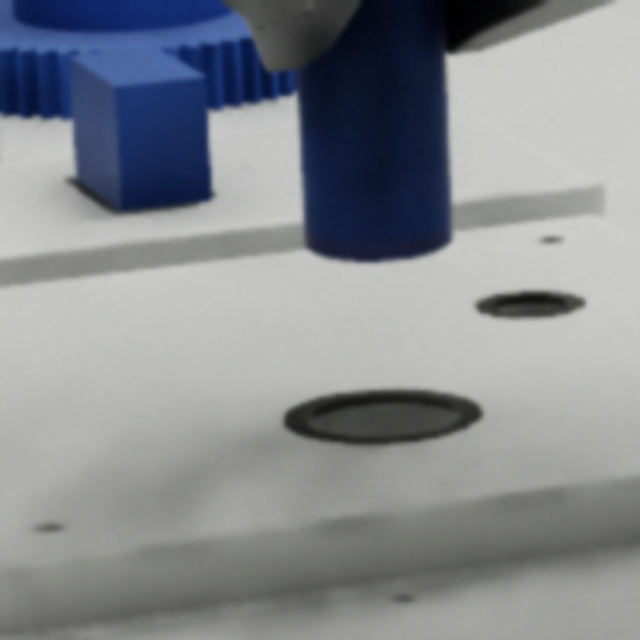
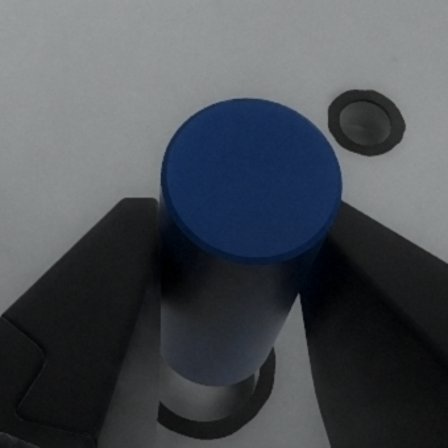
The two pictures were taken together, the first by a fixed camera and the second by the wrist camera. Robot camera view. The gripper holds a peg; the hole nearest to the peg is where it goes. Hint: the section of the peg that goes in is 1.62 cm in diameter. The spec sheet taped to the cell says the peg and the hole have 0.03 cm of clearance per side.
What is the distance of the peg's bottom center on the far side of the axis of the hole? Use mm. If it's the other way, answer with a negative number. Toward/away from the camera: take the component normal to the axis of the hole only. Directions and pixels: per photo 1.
0.3

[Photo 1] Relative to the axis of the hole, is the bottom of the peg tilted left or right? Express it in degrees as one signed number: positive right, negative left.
-0.1
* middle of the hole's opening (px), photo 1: (383,416)
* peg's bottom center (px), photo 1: (378,244)
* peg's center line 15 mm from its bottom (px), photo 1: (372,110)
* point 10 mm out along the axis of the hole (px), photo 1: (379,328)
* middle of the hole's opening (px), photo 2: (202,361)
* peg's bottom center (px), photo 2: (213,324)
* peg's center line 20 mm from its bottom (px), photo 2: (225,278)
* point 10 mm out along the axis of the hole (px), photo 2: (206,344)
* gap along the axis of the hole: 19.3 mm
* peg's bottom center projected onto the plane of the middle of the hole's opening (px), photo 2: (205,360)
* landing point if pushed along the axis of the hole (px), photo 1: (387,415)
